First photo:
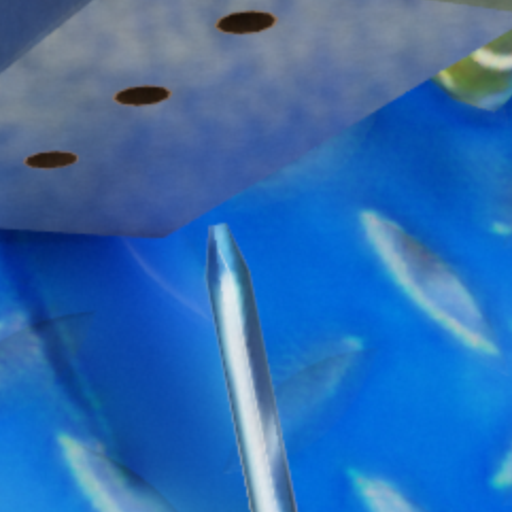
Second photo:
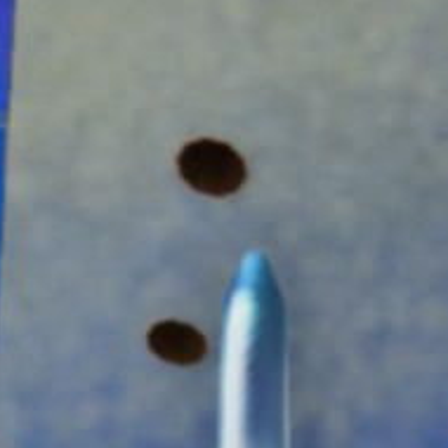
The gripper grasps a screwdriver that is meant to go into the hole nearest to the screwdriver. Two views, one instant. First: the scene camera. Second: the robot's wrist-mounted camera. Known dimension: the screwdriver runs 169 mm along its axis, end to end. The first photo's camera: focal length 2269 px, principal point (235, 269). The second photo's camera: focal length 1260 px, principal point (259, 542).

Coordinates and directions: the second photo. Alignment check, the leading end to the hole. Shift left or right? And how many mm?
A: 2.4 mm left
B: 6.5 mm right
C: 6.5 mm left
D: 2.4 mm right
C
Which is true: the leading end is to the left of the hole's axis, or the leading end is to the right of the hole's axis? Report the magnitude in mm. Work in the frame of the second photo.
right, 6.5 mm
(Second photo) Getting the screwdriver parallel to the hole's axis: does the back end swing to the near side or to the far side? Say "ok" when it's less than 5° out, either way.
near side
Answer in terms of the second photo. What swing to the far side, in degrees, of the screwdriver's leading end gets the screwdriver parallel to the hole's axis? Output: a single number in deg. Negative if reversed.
7
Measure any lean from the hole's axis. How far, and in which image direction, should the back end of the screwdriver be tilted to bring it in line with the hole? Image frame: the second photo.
10° to the left
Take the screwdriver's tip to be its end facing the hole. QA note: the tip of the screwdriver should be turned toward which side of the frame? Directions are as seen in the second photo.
Right
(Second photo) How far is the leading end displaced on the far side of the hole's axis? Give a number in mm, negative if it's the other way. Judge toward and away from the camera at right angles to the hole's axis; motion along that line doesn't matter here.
-3.6
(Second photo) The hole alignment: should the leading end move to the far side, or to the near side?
far side
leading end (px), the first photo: (217, 224)
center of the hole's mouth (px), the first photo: (142, 95)
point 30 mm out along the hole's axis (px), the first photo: (171, 319)
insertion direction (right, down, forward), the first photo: [-0.13, -0.95, 0.28]
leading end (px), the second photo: (254, 258)
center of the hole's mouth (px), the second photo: (211, 168)
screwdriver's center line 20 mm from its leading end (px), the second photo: (254, 425)
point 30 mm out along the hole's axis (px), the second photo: (156, 346)
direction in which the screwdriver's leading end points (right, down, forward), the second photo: [0.00, -0.83, 0.55]
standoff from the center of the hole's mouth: 18.2 mm
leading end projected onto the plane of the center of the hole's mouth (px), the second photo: (279, 157)
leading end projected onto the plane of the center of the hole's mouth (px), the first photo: (199, 91)
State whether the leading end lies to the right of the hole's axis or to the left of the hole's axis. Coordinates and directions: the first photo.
right
